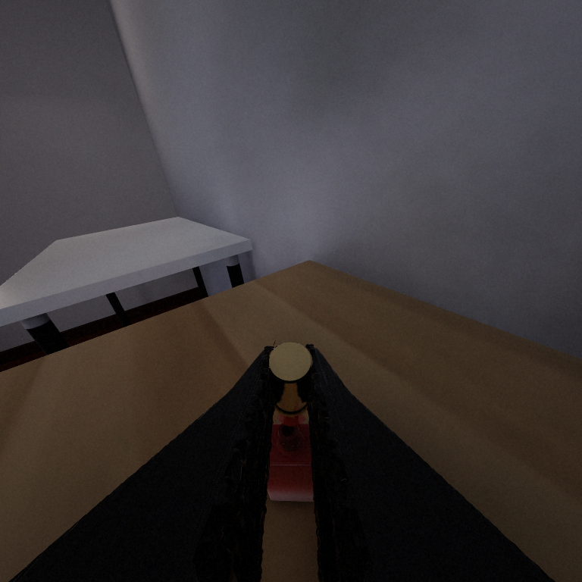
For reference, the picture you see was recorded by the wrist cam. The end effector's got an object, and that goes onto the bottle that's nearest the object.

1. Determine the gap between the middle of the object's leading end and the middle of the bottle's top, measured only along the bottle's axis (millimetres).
19 mm
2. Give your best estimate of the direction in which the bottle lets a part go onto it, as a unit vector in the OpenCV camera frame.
[0.12, 0.88, 0.46]
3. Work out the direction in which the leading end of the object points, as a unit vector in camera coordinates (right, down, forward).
[0.02, 0.70, 0.71]
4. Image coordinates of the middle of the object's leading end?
(291, 405)
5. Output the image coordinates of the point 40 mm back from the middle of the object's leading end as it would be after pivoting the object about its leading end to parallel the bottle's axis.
(280, 338)
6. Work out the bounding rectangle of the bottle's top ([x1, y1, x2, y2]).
[278, 420, 298, 440]
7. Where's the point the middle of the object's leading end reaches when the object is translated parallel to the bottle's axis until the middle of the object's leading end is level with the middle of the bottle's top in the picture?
(296, 429)
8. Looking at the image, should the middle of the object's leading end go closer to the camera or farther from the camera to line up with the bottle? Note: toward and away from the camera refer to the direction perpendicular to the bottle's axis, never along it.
farther
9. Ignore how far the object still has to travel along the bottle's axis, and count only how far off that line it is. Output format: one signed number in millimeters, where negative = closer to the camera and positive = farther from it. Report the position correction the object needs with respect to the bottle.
1
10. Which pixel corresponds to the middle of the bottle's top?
(288, 429)
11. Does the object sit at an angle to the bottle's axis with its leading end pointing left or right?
left
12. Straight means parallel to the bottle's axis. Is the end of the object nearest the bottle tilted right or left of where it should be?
left
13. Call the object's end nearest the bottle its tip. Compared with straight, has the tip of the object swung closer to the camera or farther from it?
farther
